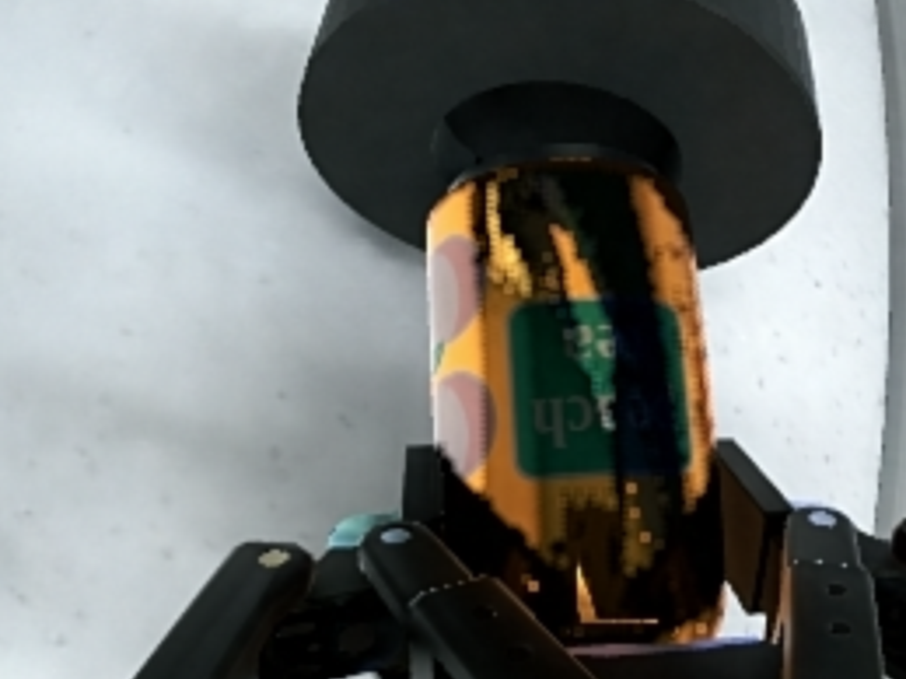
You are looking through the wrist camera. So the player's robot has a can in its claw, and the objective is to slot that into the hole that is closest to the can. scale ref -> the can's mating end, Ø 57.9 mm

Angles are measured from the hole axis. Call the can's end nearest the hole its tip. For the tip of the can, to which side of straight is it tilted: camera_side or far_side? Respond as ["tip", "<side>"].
["tip", "camera_side"]
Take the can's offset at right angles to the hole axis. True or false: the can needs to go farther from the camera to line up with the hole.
True
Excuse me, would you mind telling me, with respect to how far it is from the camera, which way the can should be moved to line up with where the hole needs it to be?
Farther from the camera
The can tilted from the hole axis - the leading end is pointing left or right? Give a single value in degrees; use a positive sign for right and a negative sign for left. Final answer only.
-9
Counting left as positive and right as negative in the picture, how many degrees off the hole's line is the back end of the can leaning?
-9°
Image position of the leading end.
(555,194)
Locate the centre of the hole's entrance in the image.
(556,164)
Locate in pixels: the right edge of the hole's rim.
(681,179)
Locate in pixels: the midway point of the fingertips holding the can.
(569,475)
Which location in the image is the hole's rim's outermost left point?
(432,154)
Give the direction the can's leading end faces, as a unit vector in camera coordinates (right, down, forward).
[-0.04, -0.99, 0.16]
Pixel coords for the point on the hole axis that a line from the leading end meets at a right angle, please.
(553,200)
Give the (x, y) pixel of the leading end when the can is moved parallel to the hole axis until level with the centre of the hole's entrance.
(558,157)
